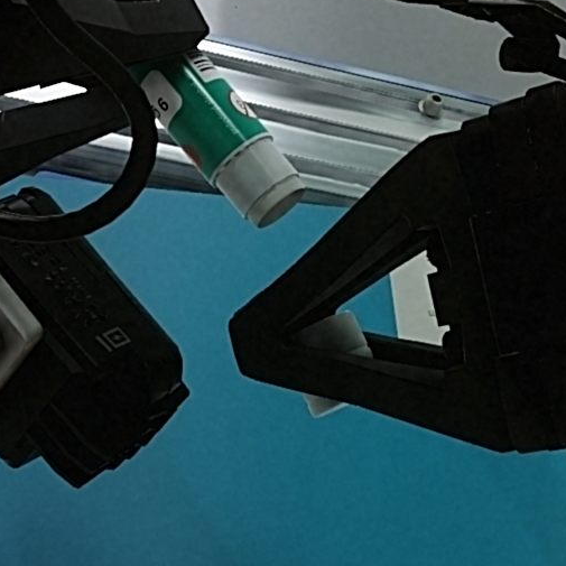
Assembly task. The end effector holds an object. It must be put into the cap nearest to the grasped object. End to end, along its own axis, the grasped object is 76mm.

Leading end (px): [282, 209]
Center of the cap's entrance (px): [315, 328]
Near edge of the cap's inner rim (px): [313, 324]
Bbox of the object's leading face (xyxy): [257, 187, 306, 230]
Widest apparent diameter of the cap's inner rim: 73 px
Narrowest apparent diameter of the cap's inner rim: 9 px
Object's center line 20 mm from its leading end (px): [231, 147]
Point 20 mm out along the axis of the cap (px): [280, 254]
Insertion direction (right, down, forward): [0.43, 0.90, -0.06]
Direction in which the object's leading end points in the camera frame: [0.64, 0.77, -0.06]
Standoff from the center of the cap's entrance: 30.2 mm
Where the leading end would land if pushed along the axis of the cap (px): [334, 319]
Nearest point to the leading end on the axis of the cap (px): [263, 217]
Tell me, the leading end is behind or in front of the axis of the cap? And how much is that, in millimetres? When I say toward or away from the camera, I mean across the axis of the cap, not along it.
Hard to tell from this view: somewhere between 5.0 mm in front and 5.0 mm behind. A closer look or another angle would help.
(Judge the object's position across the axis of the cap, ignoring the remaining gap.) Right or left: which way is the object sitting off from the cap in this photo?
right
